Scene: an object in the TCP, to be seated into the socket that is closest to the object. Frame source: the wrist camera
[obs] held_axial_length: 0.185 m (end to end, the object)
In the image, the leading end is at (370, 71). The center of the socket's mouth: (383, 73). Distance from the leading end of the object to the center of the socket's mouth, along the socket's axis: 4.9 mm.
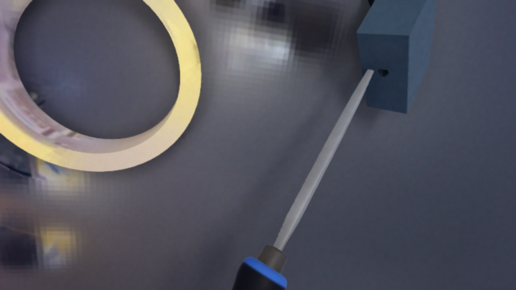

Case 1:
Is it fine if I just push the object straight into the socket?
Not yet. Shift the object 5.8 mm right and 3.5 mm farther from the camera. Then slide it straight in.

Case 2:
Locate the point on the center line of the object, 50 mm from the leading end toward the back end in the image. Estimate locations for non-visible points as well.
(325, 156)

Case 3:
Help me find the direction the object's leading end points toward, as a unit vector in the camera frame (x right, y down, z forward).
[0.50, -0.80, 0.32]

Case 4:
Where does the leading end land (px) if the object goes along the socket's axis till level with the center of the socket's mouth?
(373, 64)

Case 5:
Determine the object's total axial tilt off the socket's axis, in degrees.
0°
